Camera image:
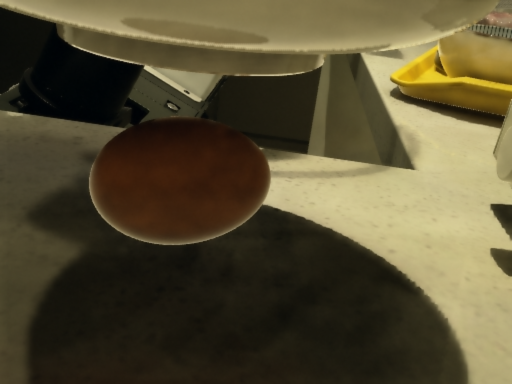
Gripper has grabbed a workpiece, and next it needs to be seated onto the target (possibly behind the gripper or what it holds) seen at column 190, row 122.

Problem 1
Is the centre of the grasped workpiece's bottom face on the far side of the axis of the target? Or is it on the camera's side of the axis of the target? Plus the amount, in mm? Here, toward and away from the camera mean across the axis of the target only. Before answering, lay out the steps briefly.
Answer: Leading end at (194, 46), target at (190, 122)
Gap along the axis ≈ 21.8 mm
Pushed straight on, it lands at (189, 109)
Its miss has a component of 13.5 px away from the camera
Scale that way ≈ 0.79 px/mm
Offset = 13.5 / 0.79 = 17.1 mm
So: far side, 17.1 mm
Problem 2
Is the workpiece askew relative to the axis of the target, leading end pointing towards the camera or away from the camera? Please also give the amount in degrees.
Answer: 0°
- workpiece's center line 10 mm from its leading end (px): (197, 15)
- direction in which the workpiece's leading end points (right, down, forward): [-0.12, 0.92, 0.37]
